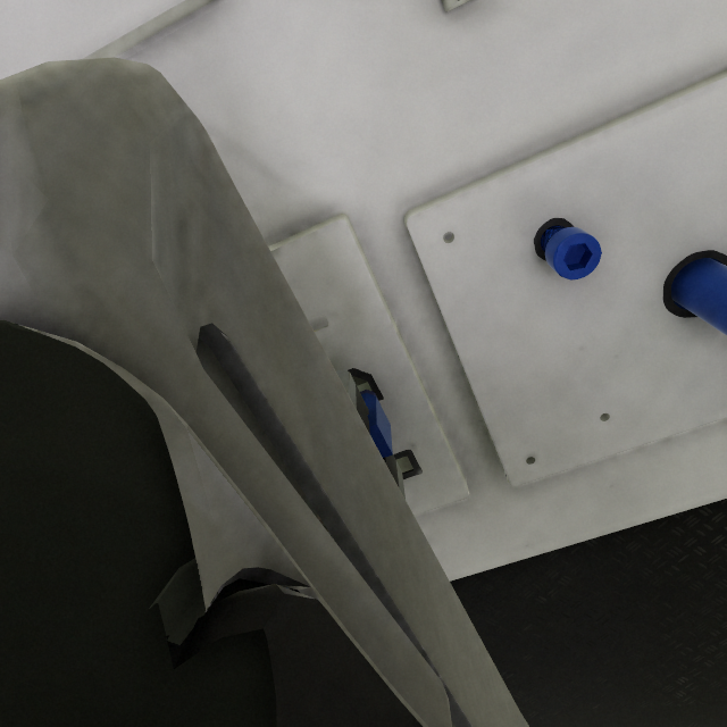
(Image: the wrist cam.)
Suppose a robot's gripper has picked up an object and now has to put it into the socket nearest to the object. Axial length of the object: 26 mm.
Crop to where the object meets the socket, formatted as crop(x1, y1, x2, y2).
crop(300, 330, 420, 450)
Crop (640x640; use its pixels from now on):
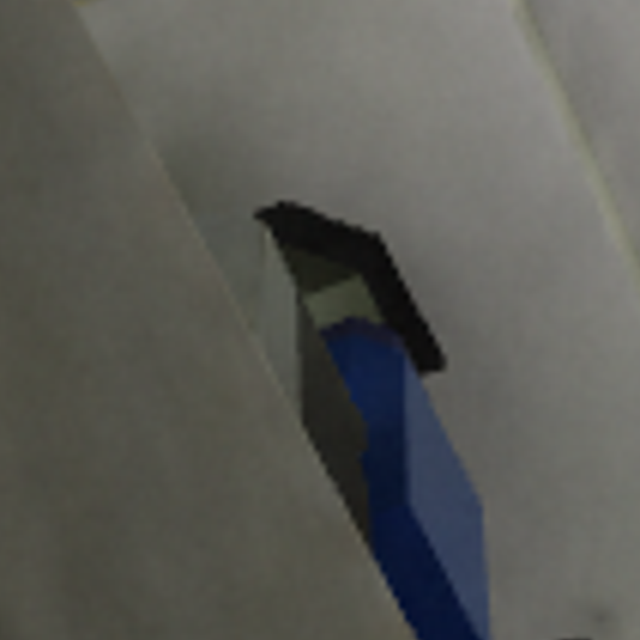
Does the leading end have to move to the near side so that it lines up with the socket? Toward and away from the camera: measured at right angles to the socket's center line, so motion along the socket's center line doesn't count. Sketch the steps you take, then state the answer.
Leading end at [288, 399], socket at [236, 337]
Gap along the axis ≈ 4.4 mm
Pushed straight in, it lands at [289, 363]
Its miss has a component of 23.4 px to the far side
Scale that way ≈ 13.36 px/mm
Offset = 23.4 / 13.36 = 1.8 mm
Final answer: Yes
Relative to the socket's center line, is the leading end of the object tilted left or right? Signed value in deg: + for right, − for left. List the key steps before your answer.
Leading end at [288, 399]
10 mm back along its center line: [285, 487]
If it were straight, that would be at [286, 486]
The difference has a component of 1.0 px left
At about 16.47 px/mm, that's 1.0 / 16.47 = 0.1 mm
Its tail end leans asin(0.1 / 10) = 1° that way, so its leading end points right
Final answer: 1
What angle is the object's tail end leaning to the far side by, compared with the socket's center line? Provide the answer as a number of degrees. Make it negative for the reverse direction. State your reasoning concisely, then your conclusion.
If it were straight, the object would be seen about 32° from end-on
It's seen about 32° from end-on
Its tail end leans 32 - 32 = 0°
Final answer: 0
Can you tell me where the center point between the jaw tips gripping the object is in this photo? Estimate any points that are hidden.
[272, 507]
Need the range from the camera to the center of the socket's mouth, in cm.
18.2 cm
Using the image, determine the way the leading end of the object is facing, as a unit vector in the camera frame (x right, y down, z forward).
[0.01, -0.46, 0.89]
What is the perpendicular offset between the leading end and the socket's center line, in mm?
4.0
